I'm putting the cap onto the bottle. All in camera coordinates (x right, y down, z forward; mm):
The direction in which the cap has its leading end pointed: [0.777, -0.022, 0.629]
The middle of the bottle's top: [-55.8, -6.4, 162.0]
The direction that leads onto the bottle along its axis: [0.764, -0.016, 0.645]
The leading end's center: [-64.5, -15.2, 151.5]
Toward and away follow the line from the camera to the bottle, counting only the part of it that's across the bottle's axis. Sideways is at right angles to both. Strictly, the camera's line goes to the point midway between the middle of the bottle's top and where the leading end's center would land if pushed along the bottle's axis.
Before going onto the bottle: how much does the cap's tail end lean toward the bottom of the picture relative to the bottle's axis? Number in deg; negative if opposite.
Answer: 0
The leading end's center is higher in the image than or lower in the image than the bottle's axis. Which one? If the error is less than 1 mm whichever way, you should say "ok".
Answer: Higher
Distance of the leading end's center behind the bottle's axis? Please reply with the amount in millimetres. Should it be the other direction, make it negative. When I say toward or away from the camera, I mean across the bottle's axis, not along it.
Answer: -2
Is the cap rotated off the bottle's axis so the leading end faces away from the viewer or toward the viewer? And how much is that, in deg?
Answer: Toward, 1°
